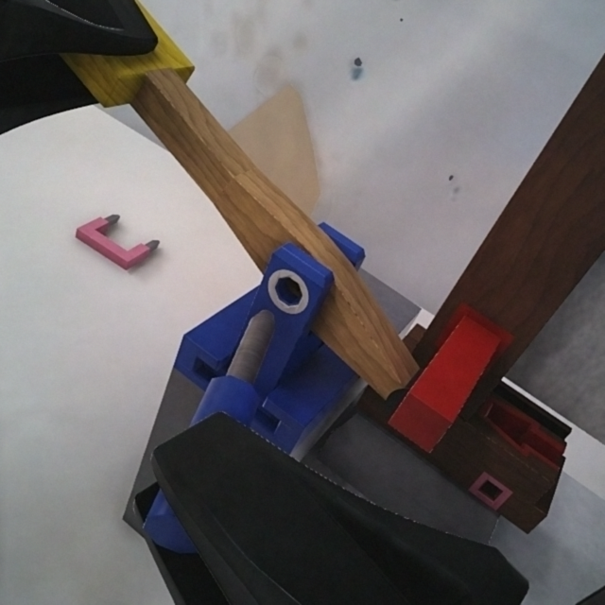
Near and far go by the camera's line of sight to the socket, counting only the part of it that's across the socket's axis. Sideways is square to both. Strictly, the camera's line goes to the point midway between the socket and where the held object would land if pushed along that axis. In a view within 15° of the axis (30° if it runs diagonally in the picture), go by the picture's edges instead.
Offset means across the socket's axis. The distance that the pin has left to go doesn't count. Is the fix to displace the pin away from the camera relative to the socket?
No

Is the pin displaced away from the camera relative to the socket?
Yes

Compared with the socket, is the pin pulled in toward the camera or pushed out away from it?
Pushed out

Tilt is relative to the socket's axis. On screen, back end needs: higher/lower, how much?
Higher, 20°

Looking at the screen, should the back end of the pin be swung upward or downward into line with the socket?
upward

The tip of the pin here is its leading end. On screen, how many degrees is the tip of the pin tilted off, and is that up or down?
20°, up

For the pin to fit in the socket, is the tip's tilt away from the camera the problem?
Yes

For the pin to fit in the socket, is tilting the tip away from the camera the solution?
No

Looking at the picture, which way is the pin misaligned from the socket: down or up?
Down

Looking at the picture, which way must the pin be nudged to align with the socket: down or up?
Up

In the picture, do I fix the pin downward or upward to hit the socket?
Fix it upward in the picture.
